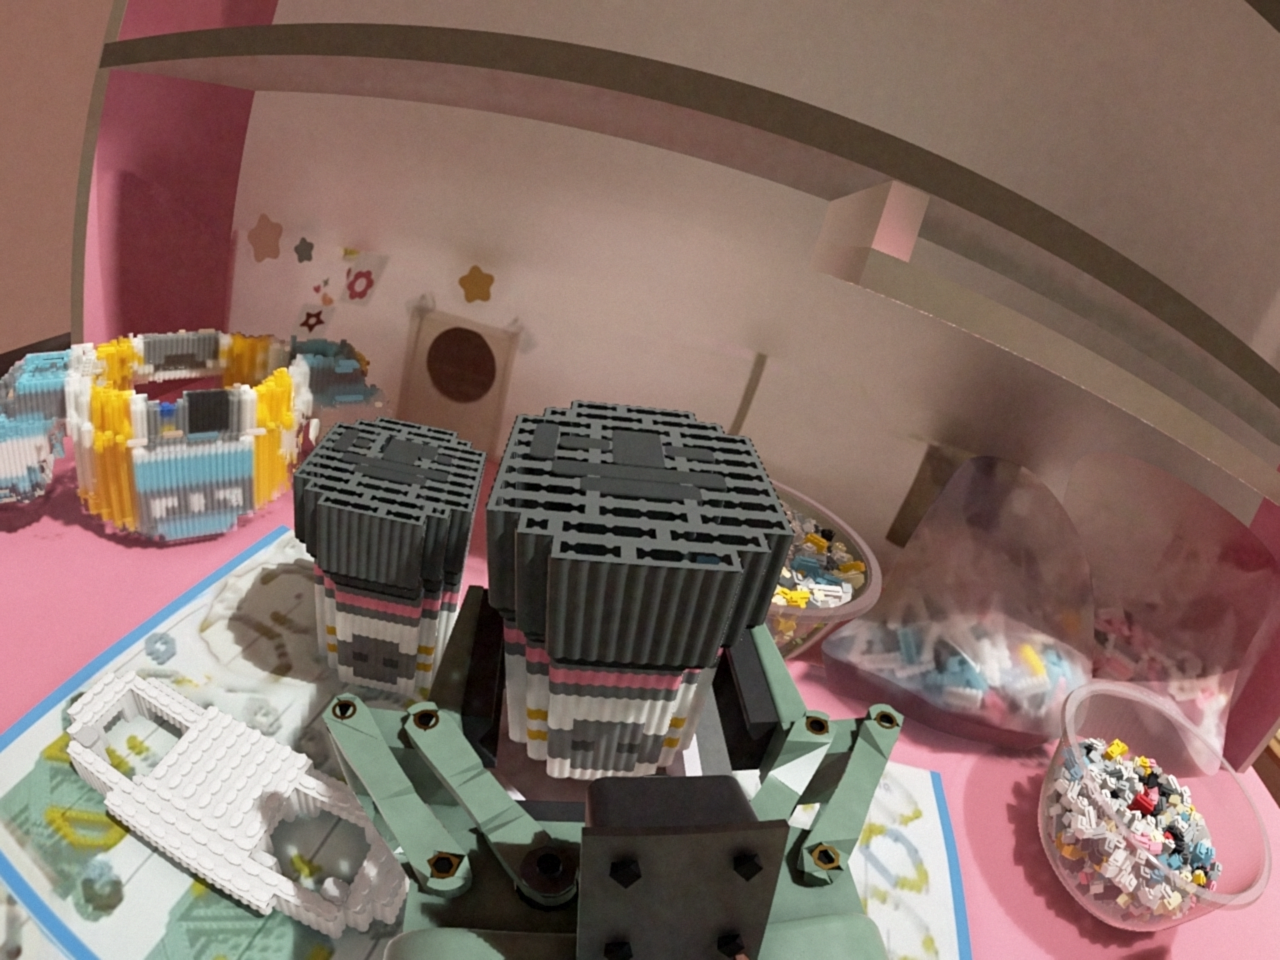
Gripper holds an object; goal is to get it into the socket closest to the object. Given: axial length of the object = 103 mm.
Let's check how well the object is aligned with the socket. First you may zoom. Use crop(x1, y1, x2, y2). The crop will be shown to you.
crop(250, 320, 880, 950)
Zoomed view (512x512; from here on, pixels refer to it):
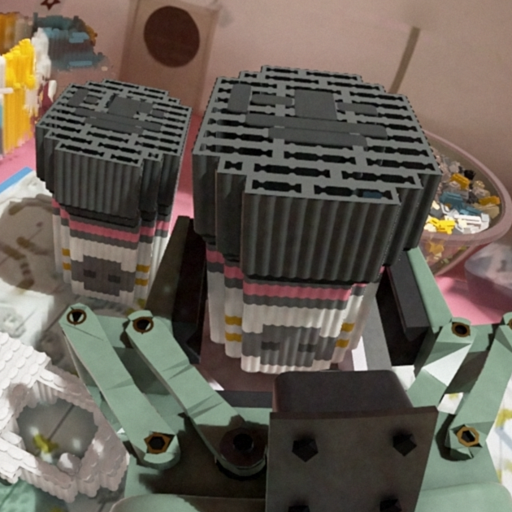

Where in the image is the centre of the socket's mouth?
[279, 349]

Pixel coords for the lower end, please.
[284, 325]

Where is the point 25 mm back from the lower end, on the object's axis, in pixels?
[289, 285]

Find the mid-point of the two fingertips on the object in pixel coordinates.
[291, 233]

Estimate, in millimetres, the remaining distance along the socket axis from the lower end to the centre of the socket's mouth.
6.6 mm

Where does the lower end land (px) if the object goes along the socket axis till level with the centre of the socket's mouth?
[280, 335]

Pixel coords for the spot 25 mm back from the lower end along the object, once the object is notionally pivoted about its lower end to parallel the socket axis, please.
[299, 284]

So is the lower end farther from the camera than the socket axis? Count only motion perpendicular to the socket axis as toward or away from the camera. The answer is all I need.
Yes

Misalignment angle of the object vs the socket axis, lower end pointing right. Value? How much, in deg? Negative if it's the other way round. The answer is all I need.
+8

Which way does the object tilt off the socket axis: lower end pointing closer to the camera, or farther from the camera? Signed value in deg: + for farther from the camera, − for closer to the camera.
+5

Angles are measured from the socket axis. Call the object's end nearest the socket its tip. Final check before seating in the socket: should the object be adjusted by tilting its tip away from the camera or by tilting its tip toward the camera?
It should be adjusted by tilting its tip 5° toward the camera.
